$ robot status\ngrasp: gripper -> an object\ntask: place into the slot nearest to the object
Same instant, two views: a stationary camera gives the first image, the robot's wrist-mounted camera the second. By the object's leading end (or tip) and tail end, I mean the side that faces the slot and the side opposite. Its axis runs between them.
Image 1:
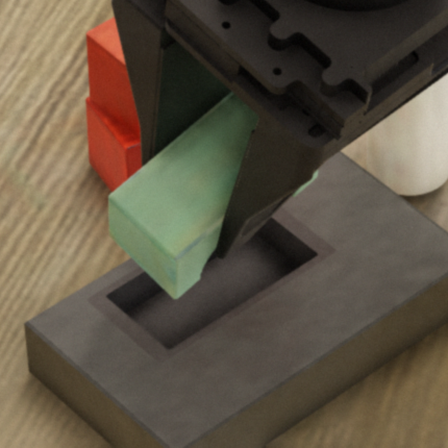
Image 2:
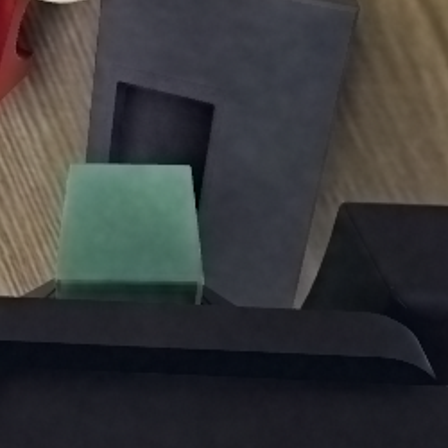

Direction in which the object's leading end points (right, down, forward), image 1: [-0.05, 0.42, 0.90]
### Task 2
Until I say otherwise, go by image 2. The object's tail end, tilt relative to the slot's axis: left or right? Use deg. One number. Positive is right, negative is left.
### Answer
+19
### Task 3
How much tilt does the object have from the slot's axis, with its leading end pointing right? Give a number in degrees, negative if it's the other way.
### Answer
-19
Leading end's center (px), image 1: (214, 206)
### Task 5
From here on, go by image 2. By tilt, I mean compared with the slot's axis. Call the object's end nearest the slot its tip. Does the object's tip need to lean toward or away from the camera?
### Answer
It needs to lean away from the camera.
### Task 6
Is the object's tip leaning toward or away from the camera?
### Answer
It's leaning toward the camera.
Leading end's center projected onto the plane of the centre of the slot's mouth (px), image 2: (153, 173)
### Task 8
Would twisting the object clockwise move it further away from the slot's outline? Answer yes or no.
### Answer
No
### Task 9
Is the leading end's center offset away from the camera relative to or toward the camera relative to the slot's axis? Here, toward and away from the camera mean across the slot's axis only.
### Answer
Toward
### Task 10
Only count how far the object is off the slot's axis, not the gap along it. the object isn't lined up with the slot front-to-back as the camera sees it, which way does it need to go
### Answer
back, away from the camera
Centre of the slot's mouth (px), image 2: (153, 178)
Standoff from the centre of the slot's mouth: 28.9 mm
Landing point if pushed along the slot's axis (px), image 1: (216, 272)
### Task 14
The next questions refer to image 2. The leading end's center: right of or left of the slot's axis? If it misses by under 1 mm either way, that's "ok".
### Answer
ok
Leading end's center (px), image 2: (127, 241)
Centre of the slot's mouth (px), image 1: (212, 275)
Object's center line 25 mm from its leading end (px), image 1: (214, 170)
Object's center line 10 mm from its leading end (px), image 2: (127, 279)
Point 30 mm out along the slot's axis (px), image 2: (126, 249)
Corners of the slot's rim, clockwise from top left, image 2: (117, 80), (215, 104), (188, 271), (99, 242)
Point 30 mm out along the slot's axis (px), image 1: (210, 206)
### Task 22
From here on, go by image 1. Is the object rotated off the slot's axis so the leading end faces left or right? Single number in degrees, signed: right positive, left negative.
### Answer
-1
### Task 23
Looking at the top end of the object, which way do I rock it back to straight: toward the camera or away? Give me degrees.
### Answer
Away from the camera, 21°
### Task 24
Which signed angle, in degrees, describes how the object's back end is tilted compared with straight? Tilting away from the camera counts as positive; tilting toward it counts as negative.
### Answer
-21°
